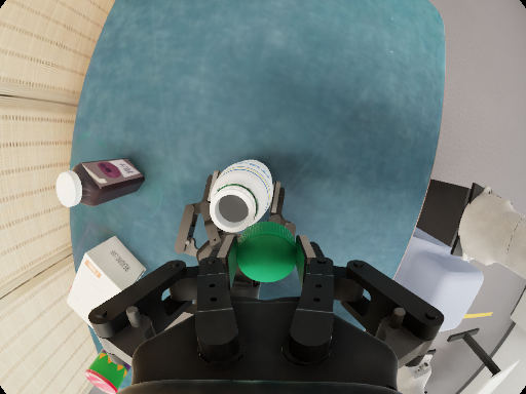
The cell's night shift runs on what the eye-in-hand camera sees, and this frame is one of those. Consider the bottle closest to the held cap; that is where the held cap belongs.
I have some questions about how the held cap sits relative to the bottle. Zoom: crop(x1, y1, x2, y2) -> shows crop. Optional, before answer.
crop(180, 120, 360, 300)
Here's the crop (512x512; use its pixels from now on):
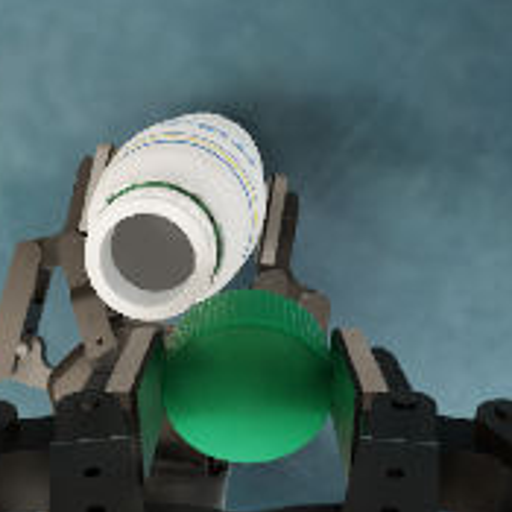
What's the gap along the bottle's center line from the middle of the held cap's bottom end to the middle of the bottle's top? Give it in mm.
Hard to tell from this far: roughly 0 to 18 mm. A closer look would help.
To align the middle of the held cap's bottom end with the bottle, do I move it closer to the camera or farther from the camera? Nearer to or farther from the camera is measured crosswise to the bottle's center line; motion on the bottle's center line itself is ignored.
closer
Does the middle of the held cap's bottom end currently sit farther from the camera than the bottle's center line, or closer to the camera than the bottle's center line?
farther
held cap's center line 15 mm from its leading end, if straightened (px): [247, 388]
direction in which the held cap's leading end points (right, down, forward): [0.02, -0.31, 0.95]
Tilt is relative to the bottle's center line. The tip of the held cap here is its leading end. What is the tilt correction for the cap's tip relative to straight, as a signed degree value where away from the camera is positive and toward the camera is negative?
+6°
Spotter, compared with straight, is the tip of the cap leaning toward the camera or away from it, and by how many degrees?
Toward the camera, 6°
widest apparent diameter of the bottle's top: 129 px
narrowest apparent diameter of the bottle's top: 121 px
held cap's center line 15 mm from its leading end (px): [247, 394]
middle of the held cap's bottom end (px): [247, 362]
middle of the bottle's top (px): [147, 260]
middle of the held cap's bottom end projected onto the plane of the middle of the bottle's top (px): [248, 346]
